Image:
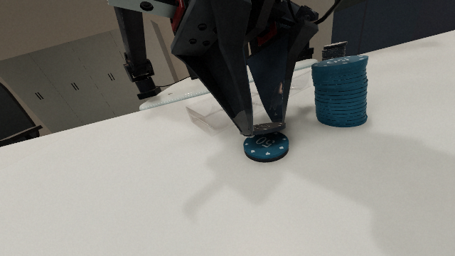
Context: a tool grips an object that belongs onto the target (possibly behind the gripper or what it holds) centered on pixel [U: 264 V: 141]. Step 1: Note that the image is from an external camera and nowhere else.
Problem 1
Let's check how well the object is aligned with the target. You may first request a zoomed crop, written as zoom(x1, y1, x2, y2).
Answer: zoom(230, 90, 330, 190)
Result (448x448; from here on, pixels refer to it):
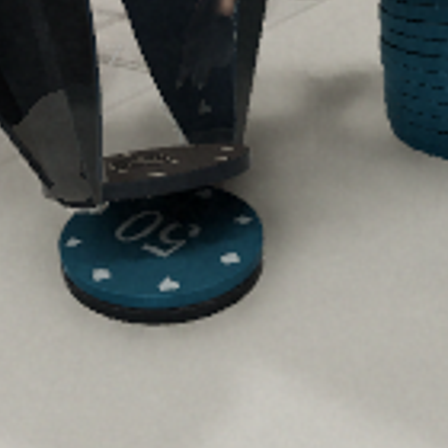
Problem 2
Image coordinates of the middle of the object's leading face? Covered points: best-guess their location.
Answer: [143, 178]
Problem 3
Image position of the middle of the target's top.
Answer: [155, 231]
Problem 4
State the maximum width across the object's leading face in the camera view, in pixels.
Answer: 212
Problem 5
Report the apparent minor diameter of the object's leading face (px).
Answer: 34
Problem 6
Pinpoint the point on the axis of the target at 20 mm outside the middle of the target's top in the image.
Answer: [143, 140]
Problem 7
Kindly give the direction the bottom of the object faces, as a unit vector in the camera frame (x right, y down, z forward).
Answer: [0.18, 0.98, 0.11]
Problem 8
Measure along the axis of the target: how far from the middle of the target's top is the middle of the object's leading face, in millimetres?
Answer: 11 mm
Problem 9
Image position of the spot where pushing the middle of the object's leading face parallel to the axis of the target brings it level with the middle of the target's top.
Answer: [150, 228]
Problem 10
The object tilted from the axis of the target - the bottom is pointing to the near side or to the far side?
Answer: near side
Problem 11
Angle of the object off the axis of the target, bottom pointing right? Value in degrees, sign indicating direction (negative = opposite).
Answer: 1
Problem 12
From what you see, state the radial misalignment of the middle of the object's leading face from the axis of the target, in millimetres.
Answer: 2
